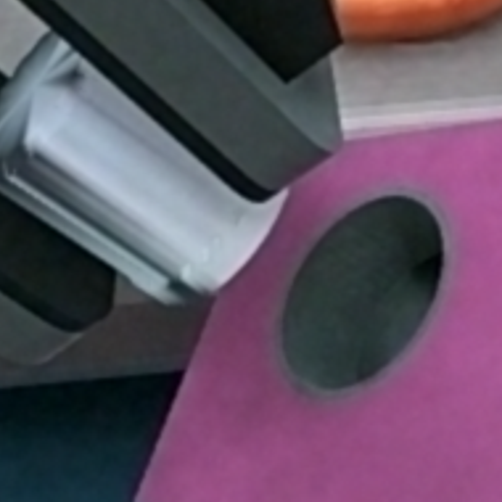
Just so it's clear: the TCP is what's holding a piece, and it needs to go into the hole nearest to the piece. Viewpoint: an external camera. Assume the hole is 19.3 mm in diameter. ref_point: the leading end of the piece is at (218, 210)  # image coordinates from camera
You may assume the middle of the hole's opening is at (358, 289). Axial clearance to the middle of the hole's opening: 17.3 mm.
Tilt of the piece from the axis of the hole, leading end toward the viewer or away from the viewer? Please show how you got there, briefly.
Leading end at (218, 210)
10 mm back along its center line: (121, 144)
If it were straight, that would be at (121, 148)
The difference has a component of 2.5 px away from the viewer
At about 5.46 px/mm, that's 2.5 / 5.46 = 0.5 mm
Its back end leans asin(0.5 / 10) = 3° that way, so its leading end points toward the viewer
=> toward

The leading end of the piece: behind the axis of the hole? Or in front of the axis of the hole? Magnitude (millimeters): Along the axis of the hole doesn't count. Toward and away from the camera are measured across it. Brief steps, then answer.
Leading end at (218, 210), hole at (358, 289)
Gap along the axis ≈ 17.3 mm
Pushed straight in, it lands at (360, 302)
Its miss has a component of 9.3 px toward the viewer
Scale that way ≈ 6.96 px/mm
Offset = 9.3 / 6.96 = 1.3 mm
=> in front, 1.3 mm

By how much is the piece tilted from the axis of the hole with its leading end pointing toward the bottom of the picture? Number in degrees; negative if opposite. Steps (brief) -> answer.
Leading end at (218, 210)
10 mm back along its center line: (121, 144)
If it were straight, that would be at (121, 148)
The difference has a component of 3.1 px toward the top of the picture
At about 13.26 px/mm, that's 3.1 / 13.26 = 0.2 mm
Its back end leans asin(0.2 / 10) = 1° that way, so its leading end points toward the bottom of the picture
=> 1

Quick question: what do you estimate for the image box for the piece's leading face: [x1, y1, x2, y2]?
[149, 121, 293, 304]

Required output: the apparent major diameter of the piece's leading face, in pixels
212 px

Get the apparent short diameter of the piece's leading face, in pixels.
98 px

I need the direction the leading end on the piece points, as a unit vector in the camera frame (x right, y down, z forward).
[0.70, 0.50, 0.51]
